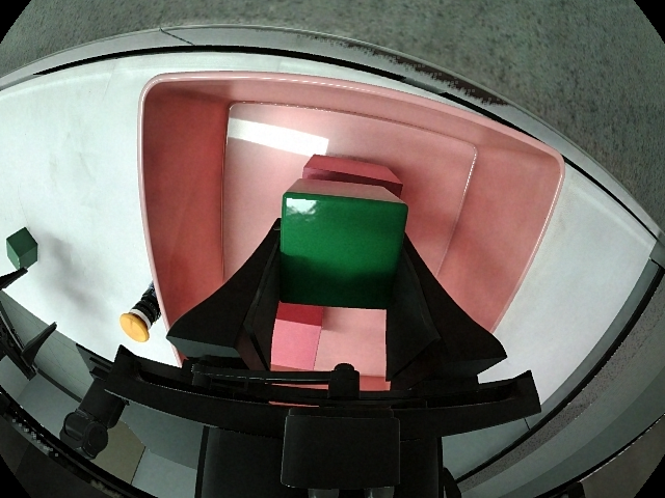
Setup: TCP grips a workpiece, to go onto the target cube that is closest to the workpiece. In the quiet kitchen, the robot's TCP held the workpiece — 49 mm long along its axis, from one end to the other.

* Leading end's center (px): [336, 223]
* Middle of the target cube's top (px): [345, 221]
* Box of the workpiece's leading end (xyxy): [292, 177, 384, 265]
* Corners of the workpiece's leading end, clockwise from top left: [296, 177], [384, 186], [372, 265], [292, 259]
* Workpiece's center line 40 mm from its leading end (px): [340, 249]
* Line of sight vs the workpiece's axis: 16°
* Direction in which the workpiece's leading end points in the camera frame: [-0.02, -0.36, 0.93]
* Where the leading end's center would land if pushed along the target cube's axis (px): [337, 216]
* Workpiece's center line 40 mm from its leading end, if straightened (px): [336, 257]
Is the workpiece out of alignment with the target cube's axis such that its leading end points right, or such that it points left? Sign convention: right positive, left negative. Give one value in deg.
-2
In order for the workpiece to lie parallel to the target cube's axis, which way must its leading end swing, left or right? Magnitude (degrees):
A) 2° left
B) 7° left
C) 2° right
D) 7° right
C
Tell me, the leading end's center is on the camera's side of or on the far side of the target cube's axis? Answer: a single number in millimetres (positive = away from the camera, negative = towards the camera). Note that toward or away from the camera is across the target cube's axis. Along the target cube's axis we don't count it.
-3.3
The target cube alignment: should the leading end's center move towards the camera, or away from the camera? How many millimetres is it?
Away, 3.3 mm
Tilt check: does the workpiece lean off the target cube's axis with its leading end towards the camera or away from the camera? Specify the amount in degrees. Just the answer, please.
Away, 5°
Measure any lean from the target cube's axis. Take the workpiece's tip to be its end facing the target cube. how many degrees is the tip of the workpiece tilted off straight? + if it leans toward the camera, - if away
-5°
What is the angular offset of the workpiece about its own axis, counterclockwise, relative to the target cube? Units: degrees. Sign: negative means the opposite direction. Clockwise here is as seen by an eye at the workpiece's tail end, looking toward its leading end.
4
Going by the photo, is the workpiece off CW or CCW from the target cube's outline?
It's off 4° CCW.
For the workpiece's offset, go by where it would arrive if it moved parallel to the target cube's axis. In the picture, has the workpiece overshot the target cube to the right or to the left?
It has overshot to the left.
